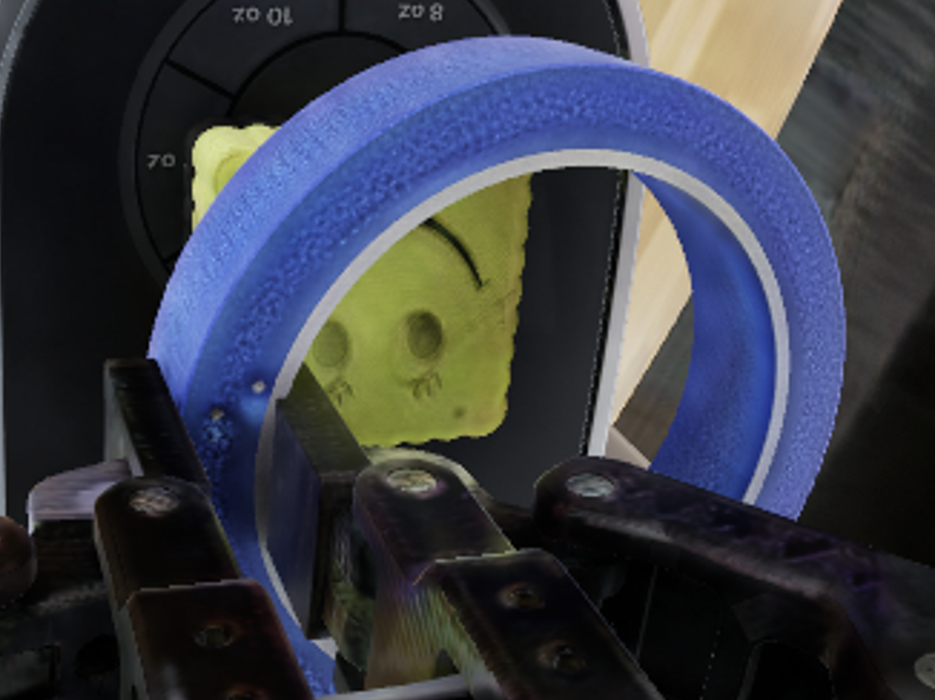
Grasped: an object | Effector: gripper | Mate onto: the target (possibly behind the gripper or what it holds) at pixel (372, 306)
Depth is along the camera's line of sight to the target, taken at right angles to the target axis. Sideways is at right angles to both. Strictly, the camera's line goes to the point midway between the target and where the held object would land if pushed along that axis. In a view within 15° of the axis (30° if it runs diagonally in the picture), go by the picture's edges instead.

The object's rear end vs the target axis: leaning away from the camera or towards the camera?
Towards

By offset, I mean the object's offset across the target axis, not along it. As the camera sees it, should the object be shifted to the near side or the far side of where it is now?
the near side

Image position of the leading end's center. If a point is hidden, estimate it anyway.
(478,379)

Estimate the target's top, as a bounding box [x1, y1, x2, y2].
[201, 135, 539, 468]

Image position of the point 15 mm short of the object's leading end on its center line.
(517,420)

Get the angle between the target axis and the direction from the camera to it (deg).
30

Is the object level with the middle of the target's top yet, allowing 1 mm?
No

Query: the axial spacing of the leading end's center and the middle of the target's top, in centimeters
0.88

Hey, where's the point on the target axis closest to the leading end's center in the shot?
(392,329)

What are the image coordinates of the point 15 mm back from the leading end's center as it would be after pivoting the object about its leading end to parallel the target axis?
(519,424)

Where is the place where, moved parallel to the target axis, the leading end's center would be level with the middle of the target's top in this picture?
(456,355)

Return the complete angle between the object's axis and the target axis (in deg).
3
